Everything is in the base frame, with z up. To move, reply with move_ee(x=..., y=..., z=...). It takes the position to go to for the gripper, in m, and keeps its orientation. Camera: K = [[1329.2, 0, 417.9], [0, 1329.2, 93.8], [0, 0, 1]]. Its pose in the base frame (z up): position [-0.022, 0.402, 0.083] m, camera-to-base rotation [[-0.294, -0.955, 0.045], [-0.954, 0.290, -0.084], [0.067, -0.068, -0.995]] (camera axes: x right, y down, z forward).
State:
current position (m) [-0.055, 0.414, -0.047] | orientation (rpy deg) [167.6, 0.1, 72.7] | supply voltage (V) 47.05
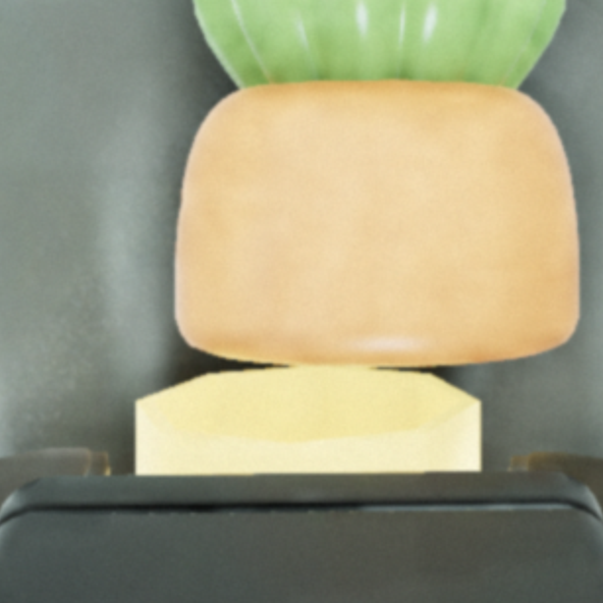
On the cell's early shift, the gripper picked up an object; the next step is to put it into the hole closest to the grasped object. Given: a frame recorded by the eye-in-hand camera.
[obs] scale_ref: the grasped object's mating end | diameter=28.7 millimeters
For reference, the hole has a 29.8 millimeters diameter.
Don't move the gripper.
move_ee(x=-0.055, y=0.414, z=-0.047)
